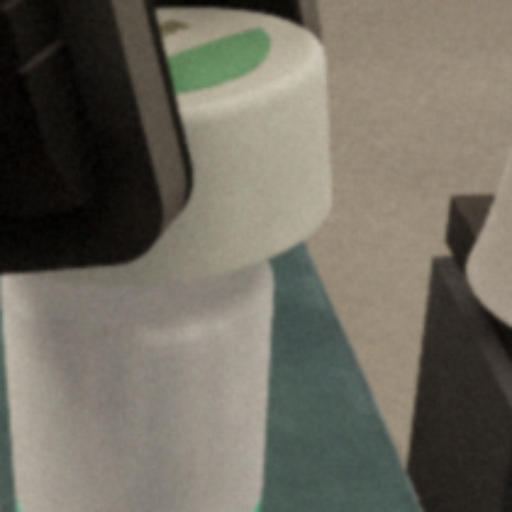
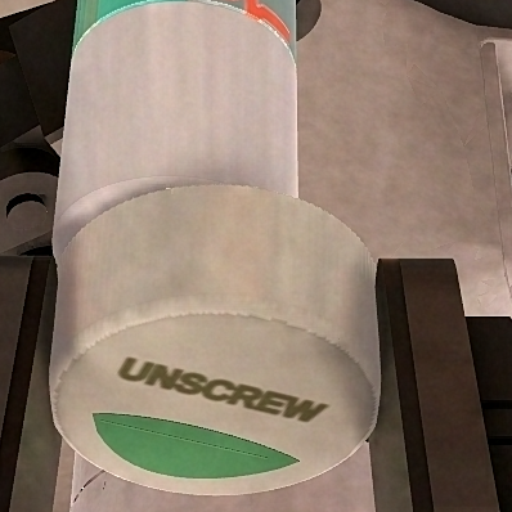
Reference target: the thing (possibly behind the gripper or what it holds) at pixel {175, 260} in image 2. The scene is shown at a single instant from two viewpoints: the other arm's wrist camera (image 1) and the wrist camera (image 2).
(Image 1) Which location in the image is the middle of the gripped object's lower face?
(154, 210)
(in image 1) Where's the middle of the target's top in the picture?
(136, 265)
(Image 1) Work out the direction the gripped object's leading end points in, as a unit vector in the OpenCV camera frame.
[0.09, 0.83, 0.55]
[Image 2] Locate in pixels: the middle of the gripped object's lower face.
(217, 291)
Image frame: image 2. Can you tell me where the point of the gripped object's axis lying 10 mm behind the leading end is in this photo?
(215, 375)
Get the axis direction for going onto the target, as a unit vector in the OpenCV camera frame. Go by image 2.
[0.01, -0.78, 0.62]
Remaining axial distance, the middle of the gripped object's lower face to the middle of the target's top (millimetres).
3.5 mm
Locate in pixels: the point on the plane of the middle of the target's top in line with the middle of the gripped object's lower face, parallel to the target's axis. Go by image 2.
(218, 261)
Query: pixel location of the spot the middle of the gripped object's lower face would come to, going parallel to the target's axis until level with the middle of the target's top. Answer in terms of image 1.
(154, 245)
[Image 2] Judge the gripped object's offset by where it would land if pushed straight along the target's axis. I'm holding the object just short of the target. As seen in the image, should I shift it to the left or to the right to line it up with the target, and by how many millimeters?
To the left, 4.3 mm
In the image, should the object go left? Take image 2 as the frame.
Yes
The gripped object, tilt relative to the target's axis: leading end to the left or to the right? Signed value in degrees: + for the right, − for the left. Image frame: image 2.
-0.7
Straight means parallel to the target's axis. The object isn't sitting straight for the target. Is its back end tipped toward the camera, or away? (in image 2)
Toward
